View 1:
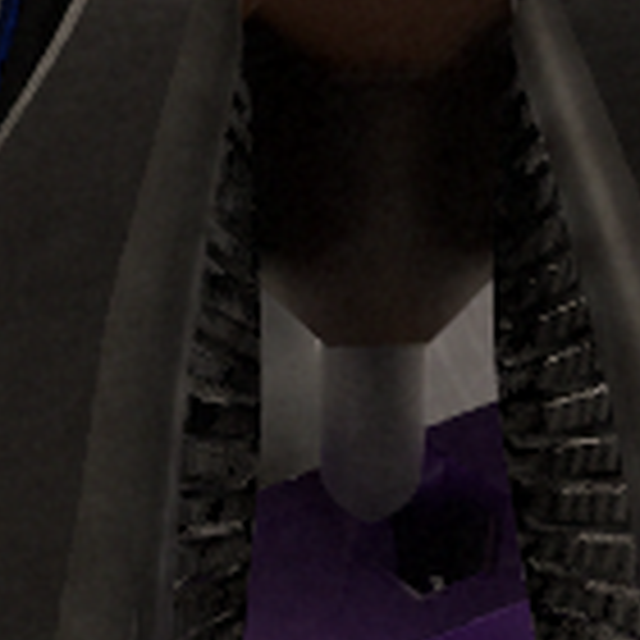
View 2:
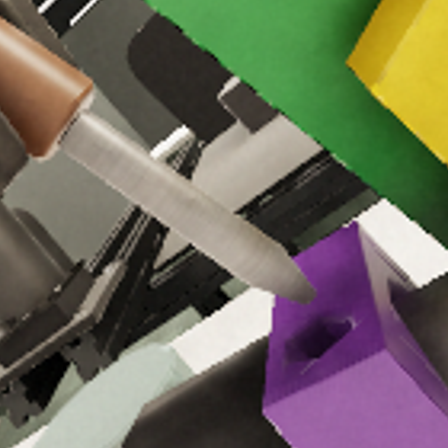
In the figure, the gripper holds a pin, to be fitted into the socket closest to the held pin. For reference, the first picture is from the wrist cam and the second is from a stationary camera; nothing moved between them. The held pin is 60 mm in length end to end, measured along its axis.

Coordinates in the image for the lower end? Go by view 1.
(370, 506)
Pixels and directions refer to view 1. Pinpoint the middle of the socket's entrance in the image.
(430, 527)
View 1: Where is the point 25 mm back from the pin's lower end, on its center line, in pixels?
(373, 322)
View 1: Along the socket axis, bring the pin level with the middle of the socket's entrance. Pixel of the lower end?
(376, 528)
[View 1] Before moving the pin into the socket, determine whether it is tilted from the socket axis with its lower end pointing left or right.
Left
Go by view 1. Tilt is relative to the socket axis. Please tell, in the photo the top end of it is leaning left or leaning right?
right
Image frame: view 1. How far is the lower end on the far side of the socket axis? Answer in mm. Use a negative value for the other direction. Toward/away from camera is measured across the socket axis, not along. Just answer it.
0.8
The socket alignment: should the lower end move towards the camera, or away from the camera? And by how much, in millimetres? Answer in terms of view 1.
0.8 mm towards
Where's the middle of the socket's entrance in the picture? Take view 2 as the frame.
(317, 334)
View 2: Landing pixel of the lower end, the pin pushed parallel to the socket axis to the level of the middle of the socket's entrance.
(326, 315)
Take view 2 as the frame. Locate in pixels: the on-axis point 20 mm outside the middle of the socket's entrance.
(193, 193)
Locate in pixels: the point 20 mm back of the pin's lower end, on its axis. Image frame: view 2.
(164, 193)
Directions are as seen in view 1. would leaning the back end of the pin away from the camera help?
yes
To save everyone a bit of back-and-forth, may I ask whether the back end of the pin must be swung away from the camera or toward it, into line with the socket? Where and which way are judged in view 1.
Away
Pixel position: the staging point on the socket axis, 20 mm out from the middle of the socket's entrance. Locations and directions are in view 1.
(387, 325)
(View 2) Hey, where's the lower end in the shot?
(311, 298)
